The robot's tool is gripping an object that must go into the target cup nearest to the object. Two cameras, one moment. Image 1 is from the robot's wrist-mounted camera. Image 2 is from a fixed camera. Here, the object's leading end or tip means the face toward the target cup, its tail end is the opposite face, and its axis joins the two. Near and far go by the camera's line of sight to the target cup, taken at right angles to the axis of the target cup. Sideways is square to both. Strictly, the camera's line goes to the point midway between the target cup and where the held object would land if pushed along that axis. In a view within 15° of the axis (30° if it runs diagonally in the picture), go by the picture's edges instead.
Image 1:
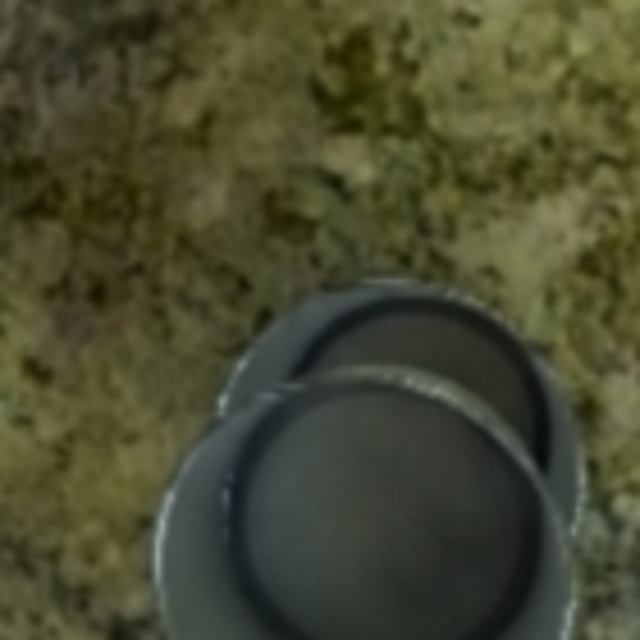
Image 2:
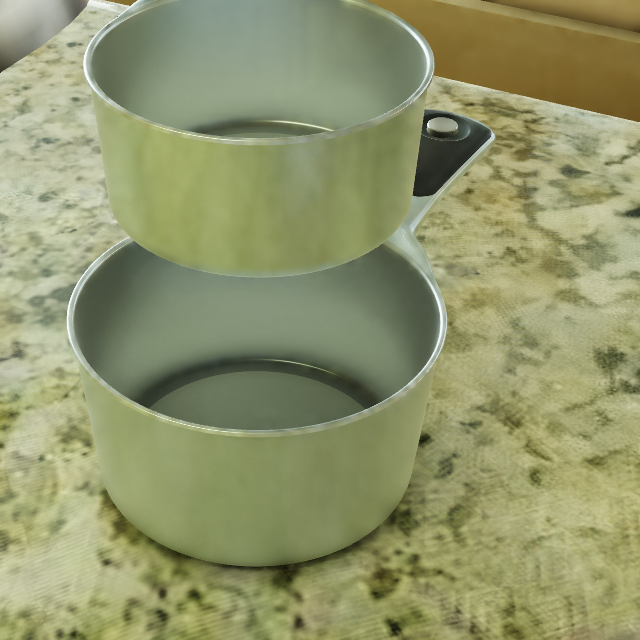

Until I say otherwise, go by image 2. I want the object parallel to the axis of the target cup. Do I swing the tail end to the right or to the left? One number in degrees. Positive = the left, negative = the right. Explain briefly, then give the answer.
Leading end at [260, 196]
30 mm back along its center line: [259, 73]
If it were straight, that would be at [261, 74]
The difference has a component of 1.8 px to the left
At about 4.79 px/mm, that's 1.8 / 4.79 = 0.4 mm
Its tail end leans asin(0.4 / 30) = 1° that way, so its leading end points to the right
Answer: -1
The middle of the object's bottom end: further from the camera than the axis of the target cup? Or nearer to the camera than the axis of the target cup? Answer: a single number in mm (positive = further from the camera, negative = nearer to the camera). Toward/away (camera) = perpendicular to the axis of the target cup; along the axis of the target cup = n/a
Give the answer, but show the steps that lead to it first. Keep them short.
Image 2: leading end at [260, 196], target cup at [258, 308]
Image 1: leading end at [381, 529], target cup at [390, 472]
Let g be the gap along the axis, d the offset away from image 2's camera, and s the offset to the right in image 2
s ≈ 0.4 mm
In image 2 it looks 24.8 mm out along the axis: 0.81 g + 0.59 d = 24.8
In image 1 it looks 3.9 mm across the axis (right is positive): 0.76 d - 0.66 s = 3.9
Solving: g = 26.6 mm, d = 5.5 mm
Answer: 5.5
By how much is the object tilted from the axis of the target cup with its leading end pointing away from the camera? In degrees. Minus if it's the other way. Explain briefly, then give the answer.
If it were straight, the object would be seen about 58° from end-on
It's seen about 59° from end-on
Its tail end leans 59 - 58 = 1° further from the camera, so its leading end points nearer to the camera
Answer: -1
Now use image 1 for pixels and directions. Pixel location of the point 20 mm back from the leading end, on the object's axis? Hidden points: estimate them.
[367, 561]
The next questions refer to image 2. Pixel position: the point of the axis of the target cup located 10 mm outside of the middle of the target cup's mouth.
[258, 272]
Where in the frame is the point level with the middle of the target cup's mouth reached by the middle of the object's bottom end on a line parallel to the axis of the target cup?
[260, 294]
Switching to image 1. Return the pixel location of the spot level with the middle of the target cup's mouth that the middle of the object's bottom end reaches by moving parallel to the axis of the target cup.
[397, 496]
